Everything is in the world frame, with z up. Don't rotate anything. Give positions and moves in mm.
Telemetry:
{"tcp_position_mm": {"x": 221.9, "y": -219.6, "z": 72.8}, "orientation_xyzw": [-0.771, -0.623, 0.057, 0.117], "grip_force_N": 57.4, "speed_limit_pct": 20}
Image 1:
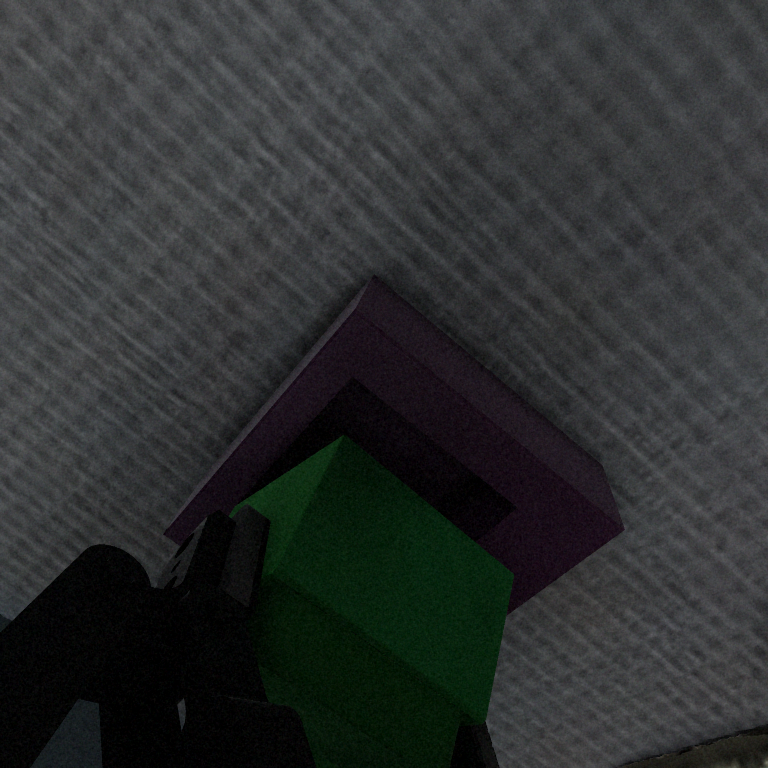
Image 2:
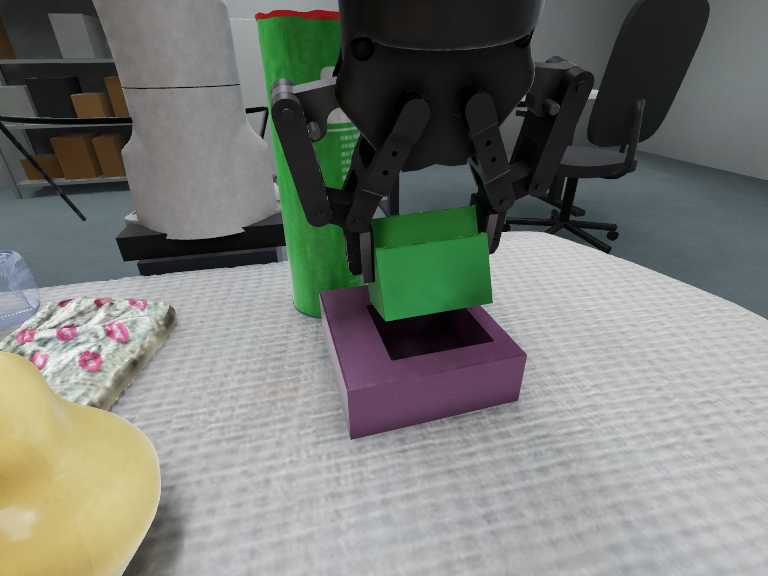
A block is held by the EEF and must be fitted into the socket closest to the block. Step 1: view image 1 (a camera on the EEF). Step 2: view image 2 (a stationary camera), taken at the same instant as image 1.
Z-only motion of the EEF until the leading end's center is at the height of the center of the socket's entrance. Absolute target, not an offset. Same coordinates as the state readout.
{"x": 221.9, "y": -219.6, "z": 58.4}

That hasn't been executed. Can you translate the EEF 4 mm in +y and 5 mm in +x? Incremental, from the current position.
{"x": 5.0, "y": 4.0, "z": 0.0}

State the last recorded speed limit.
20%
